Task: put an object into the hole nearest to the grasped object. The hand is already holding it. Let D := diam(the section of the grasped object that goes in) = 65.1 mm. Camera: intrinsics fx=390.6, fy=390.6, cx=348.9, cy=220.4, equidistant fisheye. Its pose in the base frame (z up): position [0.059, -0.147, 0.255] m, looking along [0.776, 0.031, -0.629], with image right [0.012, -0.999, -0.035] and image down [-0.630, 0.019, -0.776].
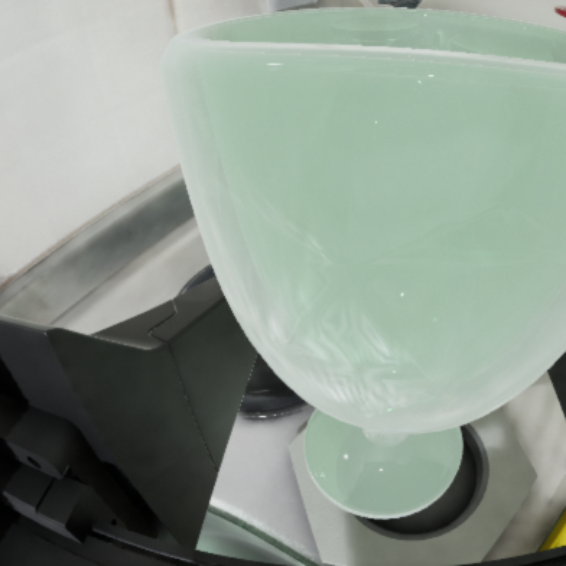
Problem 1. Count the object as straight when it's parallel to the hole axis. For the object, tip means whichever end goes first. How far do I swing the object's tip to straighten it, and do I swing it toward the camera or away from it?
5°, away from the camera
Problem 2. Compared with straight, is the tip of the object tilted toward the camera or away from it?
The tip is tilted 5° toward the camera.
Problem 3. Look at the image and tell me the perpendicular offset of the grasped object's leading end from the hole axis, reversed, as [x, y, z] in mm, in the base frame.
[-2.5, -16.0, 0.0]
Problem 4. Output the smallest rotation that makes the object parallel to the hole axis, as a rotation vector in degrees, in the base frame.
[-1, -5, 0]
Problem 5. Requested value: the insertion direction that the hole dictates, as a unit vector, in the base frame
[0.00, 0.00, -1.00]
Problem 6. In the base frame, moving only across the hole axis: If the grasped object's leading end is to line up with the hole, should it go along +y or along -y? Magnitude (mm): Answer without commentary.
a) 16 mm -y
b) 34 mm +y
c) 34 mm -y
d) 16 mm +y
a
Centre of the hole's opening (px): (414, 467)
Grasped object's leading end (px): (383, 445)
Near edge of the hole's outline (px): (395, 532)
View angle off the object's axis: 23°
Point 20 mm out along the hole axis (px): (418, 456)
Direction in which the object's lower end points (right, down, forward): [0.01, 0.83, 0.56]
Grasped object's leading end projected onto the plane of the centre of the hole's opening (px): (380, 464)
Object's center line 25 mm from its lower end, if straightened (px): (385, 425)
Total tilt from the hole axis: 5°
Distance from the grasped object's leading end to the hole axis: 16 mm
